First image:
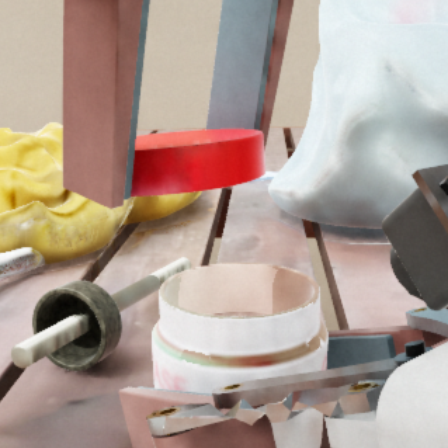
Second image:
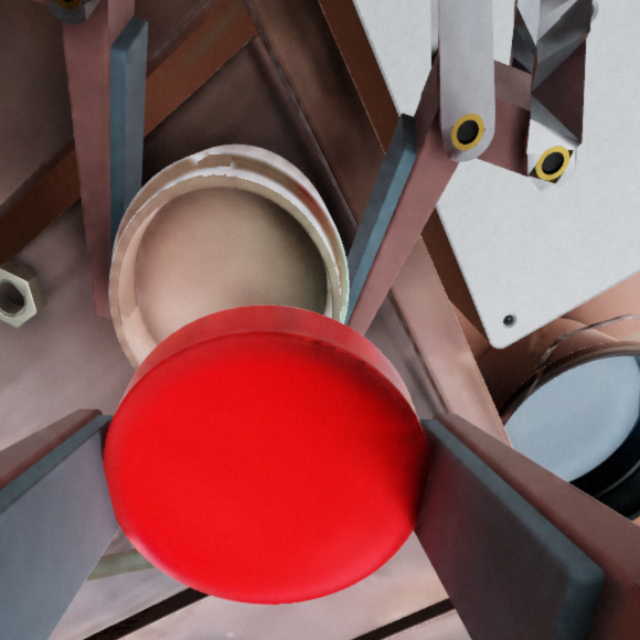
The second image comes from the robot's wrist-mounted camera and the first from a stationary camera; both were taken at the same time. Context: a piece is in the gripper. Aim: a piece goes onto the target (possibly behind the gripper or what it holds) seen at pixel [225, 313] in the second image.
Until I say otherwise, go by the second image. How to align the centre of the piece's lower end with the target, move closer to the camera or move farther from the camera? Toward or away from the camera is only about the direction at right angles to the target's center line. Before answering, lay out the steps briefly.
The second image: leading end at (268, 457), target at (225, 313)
The first image: leading end at (174, 179), target at (239, 287)
Let g be the gap along the axis, d the offset away from the second image's camera, and s the offset to the right in the second image
s ≈ 12.3 mm
In the second image it looks 21.5 mm out along the axis: 0.27 g + 0.95 d - 0.16 s = 21.5
In the first image it looks 33.0 mm out along the axis: 0.94 g + 0.25 d - 0.25 s = 33.0
Solving: g = 34.4 mm, d = 14.9 mm
Answer: Closer
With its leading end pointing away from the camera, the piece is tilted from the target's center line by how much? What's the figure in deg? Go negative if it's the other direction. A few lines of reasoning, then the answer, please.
If it were straight, the piece would be seen about 28° from end-on
It's seen about 32° from end-on
Its rear end leans 32 - 28 = 4° farther from the camera, so its leading end points closer to the camera
Answer: -4
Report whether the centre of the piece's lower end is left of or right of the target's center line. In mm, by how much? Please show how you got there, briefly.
Leading end at (268, 457), target at (225, 313)
Gap along the axis ≈ 34.5 mm
Pushed straight on, it lands at (270, 387)
Its miss has a component of 53.7 px right
Scale that way ≈ 4.38 px/mm
Offset = 53.7 / 4.38 = 12.3 mm
Answer: Right, 12.3 mm
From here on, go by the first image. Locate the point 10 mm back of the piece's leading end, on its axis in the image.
(171, 146)
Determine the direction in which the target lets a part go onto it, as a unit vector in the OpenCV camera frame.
[0.05, 0.95, 0.32]
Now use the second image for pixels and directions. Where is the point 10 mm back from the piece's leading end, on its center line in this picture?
(266, 487)
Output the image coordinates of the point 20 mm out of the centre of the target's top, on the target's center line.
(217, 342)
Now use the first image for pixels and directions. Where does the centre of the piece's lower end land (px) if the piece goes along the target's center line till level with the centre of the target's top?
(179, 285)
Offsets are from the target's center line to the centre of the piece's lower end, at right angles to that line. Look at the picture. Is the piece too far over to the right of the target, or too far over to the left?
left
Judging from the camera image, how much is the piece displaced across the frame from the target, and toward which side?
19.1 mm toward the left
